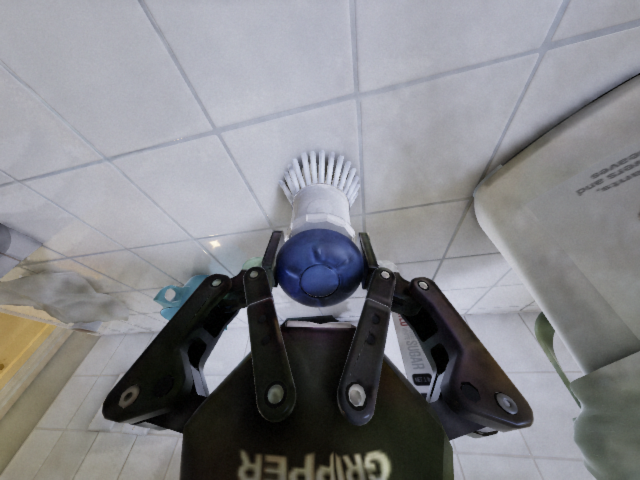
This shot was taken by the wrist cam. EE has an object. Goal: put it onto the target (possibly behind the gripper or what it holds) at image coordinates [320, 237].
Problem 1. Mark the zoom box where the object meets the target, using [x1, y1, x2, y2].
[260, 170, 430, 340]
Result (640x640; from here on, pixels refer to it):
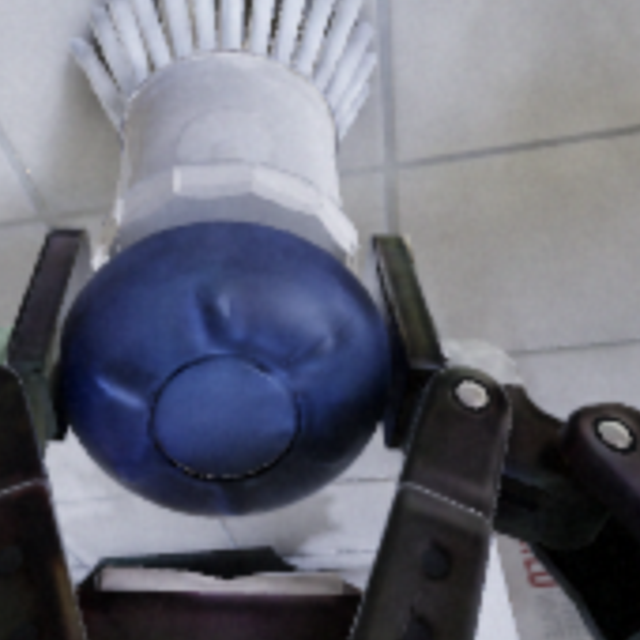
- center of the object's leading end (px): (223, 374)
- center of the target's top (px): (226, 255)
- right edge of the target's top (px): (354, 258)
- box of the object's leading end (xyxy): [57, 220, 389, 501]
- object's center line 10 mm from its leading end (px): (223, 407)
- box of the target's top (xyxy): [99, 159, 351, 329]
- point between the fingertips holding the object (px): (225, 253)
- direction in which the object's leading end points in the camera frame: [0.00, -0.41, 0.91]
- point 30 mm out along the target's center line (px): (224, 382)
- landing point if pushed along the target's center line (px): (225, 256)
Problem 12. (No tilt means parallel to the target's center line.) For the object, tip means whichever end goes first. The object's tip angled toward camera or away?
away
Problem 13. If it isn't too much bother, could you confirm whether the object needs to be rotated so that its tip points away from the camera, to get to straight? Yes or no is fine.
No
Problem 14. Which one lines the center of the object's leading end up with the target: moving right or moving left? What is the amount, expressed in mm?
right, 0.2 mm
